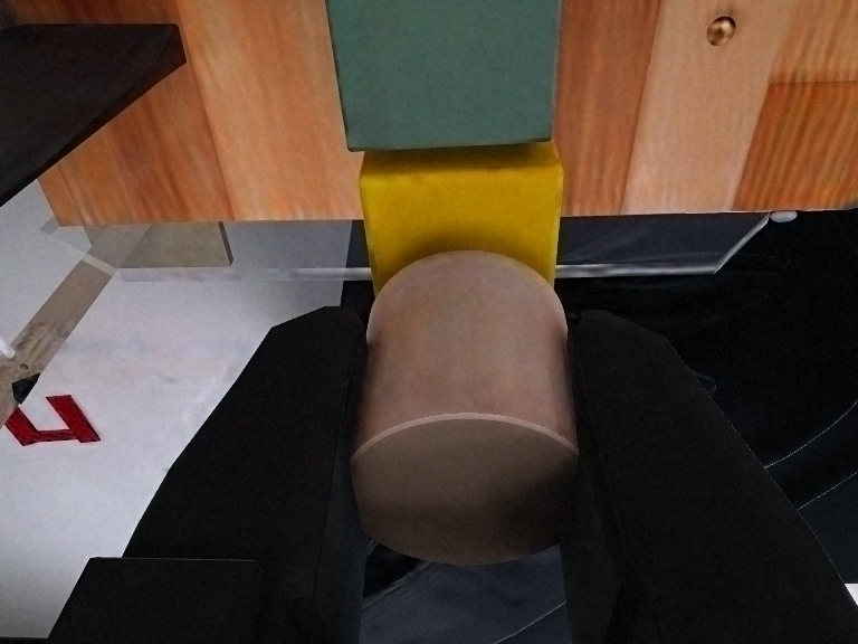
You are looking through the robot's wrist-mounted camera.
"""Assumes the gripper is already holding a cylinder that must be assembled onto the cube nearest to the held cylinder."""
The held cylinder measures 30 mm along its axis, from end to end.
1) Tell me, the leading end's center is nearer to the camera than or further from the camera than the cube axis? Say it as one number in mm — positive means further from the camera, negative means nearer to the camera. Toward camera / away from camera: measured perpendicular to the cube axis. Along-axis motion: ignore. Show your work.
Leading end at [466, 329], cube at [462, 257]
Gap along the axis ≈ 9.5 mm
Pushed straight on, it lands at [464, 291]
Its miss has a component of 33.9 px further from the camera
Scale that way ≈ 5.16 px/mm
Offset = 33.9 / 5.16 = 6.6 mm
Answer: 6.6
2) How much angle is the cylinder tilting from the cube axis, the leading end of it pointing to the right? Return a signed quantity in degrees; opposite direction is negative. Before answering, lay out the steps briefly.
Leading end at [466, 329]
30 mm back along its center line: [467, 501]
If it were straight, that would be at [473, 500]
The difference has a component of 5.7 px to the left
At about 8.86 px/mm, that's 5.7 / 8.86 = 0.6 mm
Its back end leans asin(0.6 / 30) = 1° that way, so its leading end points to the right
Answer: 1
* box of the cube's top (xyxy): [355, 167, 566, 330]
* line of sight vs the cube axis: 34°
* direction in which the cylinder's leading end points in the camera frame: [0.04, -0.64, 0.77]
